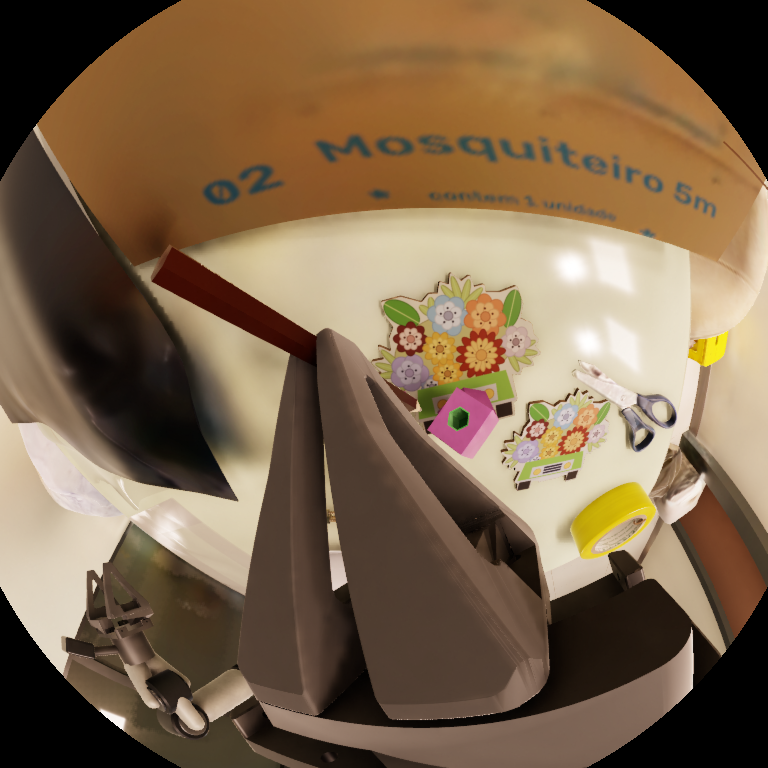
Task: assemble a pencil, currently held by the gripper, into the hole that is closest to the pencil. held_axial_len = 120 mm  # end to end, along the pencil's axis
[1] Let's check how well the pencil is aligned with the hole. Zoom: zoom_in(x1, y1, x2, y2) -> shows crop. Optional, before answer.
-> zoom_in(380, 350, 480, 450)
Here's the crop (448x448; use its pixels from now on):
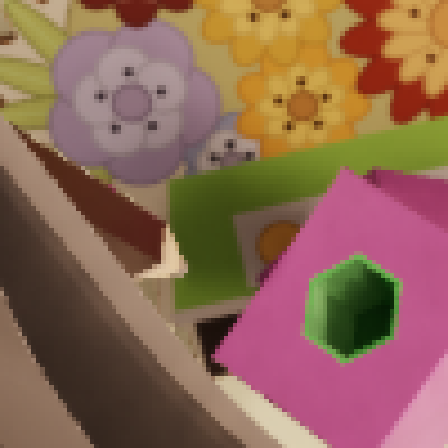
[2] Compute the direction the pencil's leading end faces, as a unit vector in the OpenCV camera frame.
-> [0.46, 0.27, 0.85]
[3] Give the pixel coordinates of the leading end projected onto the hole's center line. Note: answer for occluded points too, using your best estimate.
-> (292,260)
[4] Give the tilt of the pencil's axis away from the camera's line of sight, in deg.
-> 23.5°
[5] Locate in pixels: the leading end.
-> (184,270)
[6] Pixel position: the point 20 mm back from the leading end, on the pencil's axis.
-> (108,227)
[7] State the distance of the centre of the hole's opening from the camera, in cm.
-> 16.0 cm
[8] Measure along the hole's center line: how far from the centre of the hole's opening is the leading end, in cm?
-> 2.5 cm
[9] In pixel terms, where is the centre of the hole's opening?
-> (352,308)
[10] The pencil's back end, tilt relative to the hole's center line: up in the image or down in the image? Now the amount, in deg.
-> down, 1.5°
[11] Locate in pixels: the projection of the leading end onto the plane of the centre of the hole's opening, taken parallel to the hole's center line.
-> (258,316)
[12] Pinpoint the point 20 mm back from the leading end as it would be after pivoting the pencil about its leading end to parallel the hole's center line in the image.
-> (106,222)
